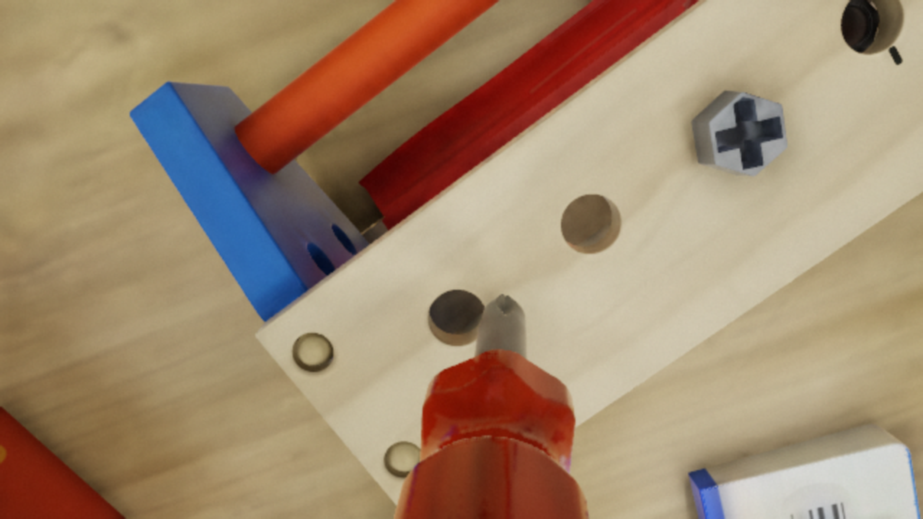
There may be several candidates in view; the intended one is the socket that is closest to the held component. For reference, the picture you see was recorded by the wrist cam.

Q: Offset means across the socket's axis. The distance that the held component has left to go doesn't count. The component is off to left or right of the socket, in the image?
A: Right

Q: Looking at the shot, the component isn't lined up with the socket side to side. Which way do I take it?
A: Left

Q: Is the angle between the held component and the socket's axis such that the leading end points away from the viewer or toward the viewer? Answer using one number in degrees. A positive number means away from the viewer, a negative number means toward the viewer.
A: -4

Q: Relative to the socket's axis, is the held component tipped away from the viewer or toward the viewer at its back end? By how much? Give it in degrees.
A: Away, 4°

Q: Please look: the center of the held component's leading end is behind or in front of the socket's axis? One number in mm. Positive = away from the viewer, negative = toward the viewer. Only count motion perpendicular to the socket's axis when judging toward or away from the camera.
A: -4.6

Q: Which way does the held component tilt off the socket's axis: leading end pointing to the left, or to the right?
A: Right

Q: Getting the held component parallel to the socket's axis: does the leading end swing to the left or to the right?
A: Left

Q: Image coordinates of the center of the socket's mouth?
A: [457, 318]

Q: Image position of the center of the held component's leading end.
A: [503, 302]

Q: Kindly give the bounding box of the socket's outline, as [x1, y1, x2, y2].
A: [428, 290, 486, 346]

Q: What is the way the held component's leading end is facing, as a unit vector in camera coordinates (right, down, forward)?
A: [0.08, -0.30, 0.95]

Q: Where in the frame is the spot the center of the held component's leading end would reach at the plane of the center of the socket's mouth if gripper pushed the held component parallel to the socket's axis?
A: [500, 292]

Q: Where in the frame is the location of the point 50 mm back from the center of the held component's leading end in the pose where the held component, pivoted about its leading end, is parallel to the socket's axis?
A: [529, 384]
